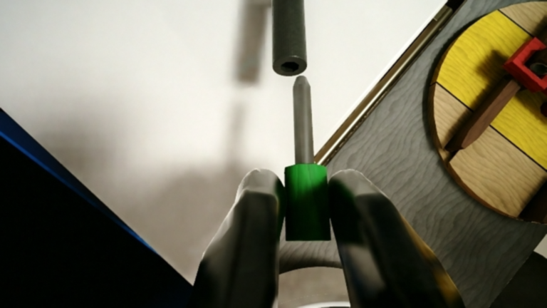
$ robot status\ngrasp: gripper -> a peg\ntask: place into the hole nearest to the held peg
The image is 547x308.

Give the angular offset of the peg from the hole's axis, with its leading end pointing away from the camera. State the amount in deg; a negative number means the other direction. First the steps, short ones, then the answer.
If it were straight, the peg would be seen about 59° from end-on
It's seen about 58° from end-on
Its tail end leans 59 - 58 = 1° towards the camera, so its leading end points away from the camera
=> 1
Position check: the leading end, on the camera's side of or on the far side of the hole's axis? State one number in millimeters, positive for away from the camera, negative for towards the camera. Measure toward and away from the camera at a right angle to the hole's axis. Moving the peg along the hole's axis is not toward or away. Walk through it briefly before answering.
Leading end at (300, 77), hole at (289, 67)
Gap along the axis ≈ 10.4 mm
Pushed straight in, it lands at (300, 55)
Its miss has a component of 10.7 px towards the camera
Scale that way ≈ 1.35 px/mm
Offset = 10.7 / 1.35 = 7.9 mm
=> -7.9
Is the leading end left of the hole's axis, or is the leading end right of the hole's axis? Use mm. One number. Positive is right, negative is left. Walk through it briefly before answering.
Leading end at (300, 77), hole at (289, 67)
Gap along the axis ≈ 10.4 mm
Pushed straight in, it lands at (300, 55)
Its miss has a component of 10.7 px right
Scale that way ≈ 2.31 px/mm
Offset = 10.7 / 2.31 = 4.6 mm
=> 4.6
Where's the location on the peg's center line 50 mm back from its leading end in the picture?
(305, 200)
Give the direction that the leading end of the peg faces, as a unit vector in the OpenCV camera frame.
[-0.01, -0.95, 0.30]
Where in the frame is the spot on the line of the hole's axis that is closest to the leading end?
(290, 87)
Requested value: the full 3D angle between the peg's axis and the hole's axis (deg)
1°
